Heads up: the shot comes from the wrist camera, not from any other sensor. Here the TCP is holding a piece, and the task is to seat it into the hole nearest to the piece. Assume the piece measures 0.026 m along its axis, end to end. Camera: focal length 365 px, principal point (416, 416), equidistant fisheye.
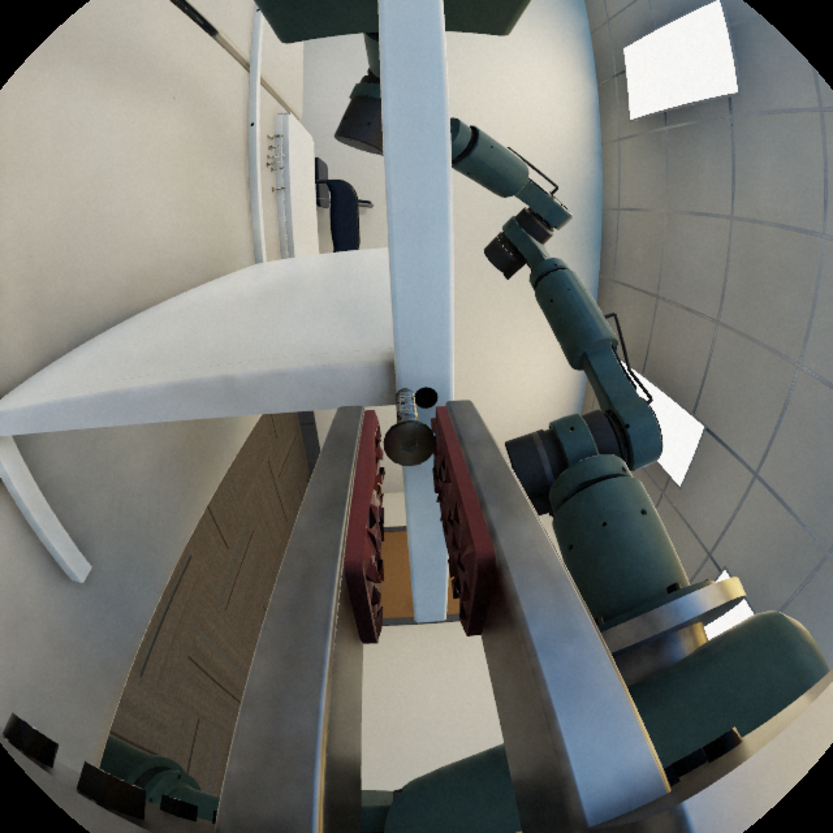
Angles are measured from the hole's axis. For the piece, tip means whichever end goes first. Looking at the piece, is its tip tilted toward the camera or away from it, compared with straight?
away

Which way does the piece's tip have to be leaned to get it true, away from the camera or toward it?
Toward

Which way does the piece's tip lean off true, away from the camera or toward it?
Away

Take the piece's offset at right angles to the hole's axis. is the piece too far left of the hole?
yes

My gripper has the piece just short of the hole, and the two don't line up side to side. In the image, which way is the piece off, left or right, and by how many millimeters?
Left, 5.4 mm

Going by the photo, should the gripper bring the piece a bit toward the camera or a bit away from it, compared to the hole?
A bit away from the camera, 2.2 mm.

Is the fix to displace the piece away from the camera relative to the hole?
Yes
